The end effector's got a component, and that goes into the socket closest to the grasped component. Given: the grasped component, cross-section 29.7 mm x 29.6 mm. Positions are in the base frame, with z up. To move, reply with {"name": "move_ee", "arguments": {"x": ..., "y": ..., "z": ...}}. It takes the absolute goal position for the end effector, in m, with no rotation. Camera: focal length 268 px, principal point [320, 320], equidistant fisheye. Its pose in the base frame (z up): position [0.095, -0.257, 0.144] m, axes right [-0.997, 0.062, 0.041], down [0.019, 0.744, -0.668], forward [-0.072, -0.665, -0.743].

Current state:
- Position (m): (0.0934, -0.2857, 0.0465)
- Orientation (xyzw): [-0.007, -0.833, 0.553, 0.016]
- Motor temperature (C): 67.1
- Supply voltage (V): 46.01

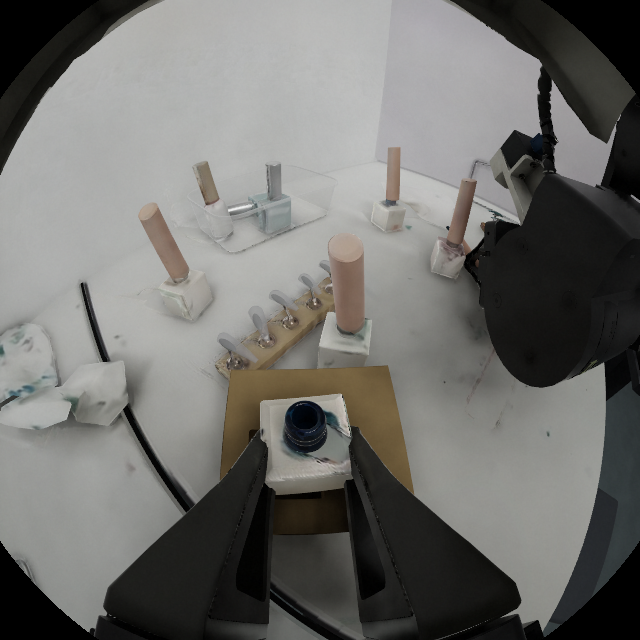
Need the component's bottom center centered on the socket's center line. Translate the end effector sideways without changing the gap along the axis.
{"name": "move_ee", "arguments": {"x": 0.1030, "y": -0.2840, "z": 0.0465}}
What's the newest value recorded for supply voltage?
46.01 V
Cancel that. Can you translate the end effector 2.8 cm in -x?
{"name": "move_ee", "arguments": {"x": 0.0654, "y": -0.2857, "z": 0.0465}}
